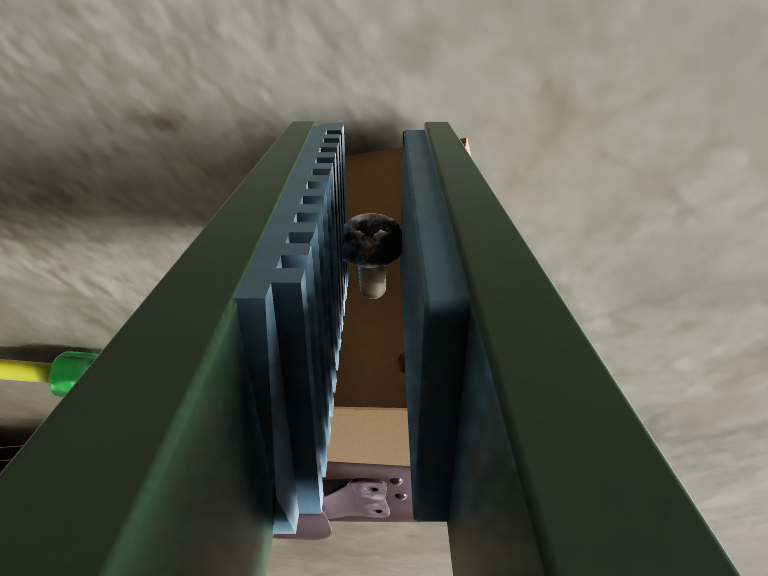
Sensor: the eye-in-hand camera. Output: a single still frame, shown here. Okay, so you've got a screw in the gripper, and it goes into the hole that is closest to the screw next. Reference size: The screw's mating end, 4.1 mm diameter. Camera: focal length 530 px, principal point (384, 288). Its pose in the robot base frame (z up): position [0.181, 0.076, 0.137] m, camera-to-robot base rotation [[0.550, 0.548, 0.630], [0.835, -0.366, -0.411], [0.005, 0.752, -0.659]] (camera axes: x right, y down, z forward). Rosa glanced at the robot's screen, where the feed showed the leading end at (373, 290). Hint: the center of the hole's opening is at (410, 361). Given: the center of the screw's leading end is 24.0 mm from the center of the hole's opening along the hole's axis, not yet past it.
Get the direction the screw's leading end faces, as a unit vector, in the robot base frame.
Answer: [0.85, -0.53, 0.00]
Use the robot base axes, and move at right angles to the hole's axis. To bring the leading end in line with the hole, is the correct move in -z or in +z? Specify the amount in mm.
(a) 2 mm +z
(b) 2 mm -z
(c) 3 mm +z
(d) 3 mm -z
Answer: b
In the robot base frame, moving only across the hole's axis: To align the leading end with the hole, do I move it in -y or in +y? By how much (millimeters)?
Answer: 0 mm
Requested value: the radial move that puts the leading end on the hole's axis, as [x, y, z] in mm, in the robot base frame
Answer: [0.0, 0.0, -1.6]
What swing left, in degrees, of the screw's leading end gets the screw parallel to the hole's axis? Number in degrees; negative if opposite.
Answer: -14.8
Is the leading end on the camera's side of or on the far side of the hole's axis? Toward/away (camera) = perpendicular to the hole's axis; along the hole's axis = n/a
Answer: Camera's side
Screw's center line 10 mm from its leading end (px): (370, 245)
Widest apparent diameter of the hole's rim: 29 px
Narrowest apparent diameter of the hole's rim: 24 px
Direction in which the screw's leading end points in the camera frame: [0.02, 0.66, 0.75]
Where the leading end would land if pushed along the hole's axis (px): (411, 368)
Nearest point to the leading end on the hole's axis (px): (373, 282)
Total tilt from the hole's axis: 15.8°
